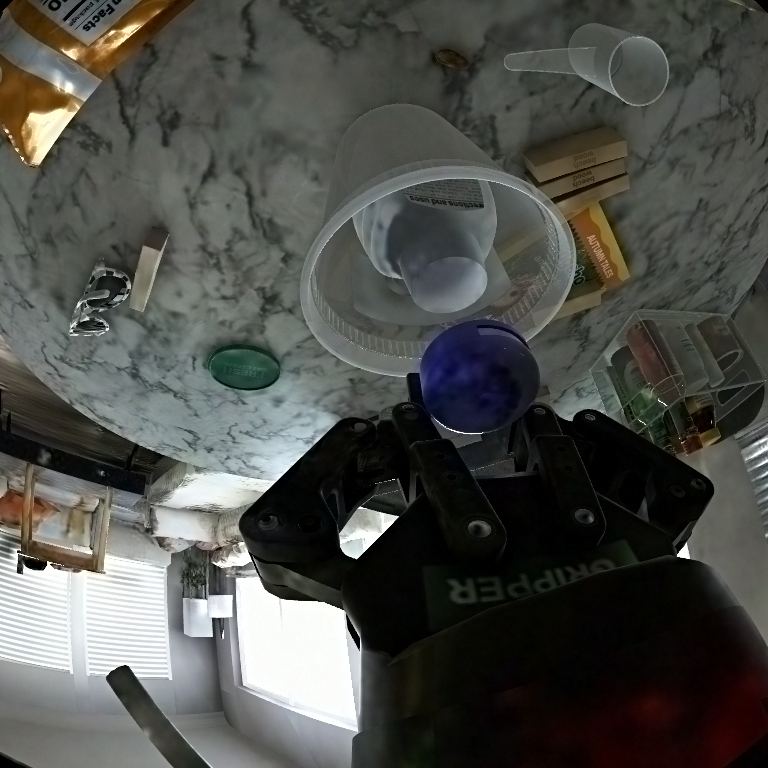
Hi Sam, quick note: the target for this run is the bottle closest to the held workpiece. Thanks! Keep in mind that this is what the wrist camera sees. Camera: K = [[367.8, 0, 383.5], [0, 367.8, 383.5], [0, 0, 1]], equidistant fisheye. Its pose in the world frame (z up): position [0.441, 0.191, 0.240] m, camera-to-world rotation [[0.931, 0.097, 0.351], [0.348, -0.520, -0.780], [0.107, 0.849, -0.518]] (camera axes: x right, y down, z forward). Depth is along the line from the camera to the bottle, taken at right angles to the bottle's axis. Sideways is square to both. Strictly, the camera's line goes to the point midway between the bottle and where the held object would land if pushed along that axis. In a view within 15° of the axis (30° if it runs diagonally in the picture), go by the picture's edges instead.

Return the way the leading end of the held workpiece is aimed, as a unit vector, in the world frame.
[0.19, -0.26, -0.95]
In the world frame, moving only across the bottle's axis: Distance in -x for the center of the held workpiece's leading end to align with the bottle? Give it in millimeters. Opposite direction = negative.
6.3
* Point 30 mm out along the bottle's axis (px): [468, 349]
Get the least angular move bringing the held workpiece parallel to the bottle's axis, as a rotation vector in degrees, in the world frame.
[15, 11, 0]
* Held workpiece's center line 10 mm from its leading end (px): [481, 386]
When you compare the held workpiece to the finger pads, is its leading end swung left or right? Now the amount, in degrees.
0 degrees
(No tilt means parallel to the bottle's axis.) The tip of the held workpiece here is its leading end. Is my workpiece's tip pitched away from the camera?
Yes.
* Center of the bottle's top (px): [449, 287]
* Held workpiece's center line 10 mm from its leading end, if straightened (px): [482, 392]
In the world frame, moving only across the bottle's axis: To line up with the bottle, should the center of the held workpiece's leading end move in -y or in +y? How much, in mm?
6.4 mm +y
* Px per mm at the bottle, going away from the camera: 1.8
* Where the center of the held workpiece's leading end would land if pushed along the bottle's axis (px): [455, 301]
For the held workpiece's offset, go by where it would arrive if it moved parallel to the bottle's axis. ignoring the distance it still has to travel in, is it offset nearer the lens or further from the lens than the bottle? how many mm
further from the lens, 9.0 mm
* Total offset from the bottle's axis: 9.0 mm
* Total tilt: 19 degrees
